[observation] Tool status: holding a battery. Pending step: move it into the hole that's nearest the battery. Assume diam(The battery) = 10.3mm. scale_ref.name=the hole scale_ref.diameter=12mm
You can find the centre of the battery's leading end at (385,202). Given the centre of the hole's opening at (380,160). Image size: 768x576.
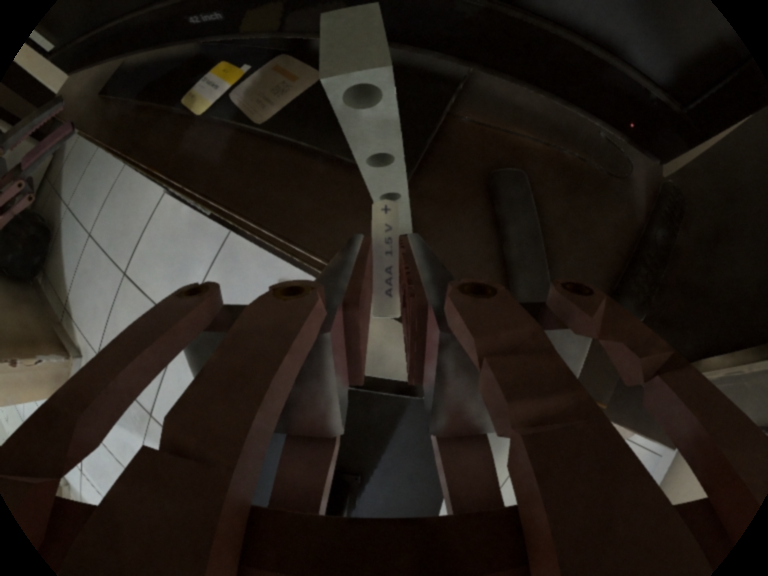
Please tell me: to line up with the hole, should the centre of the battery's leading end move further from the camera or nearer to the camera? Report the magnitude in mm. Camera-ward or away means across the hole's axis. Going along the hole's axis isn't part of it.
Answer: 2.5 mm further

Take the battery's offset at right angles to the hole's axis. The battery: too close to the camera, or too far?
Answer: Too close

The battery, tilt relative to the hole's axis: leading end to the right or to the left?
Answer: Right

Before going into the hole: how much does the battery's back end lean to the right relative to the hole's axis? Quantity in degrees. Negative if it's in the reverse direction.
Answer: -5.9

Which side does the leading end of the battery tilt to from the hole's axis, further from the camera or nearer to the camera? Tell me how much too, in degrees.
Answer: 1.8° further
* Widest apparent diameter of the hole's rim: 29 px
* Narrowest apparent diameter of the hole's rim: 14 px
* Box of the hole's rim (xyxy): [366, 152, 394, 167]
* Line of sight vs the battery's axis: 66.0°
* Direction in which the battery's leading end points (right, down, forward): [0.00, -0.99, 0.13]
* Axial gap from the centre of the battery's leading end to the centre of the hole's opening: 20.5 mm
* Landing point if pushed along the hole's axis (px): (380,157)
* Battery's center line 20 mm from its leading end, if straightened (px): (391,251)
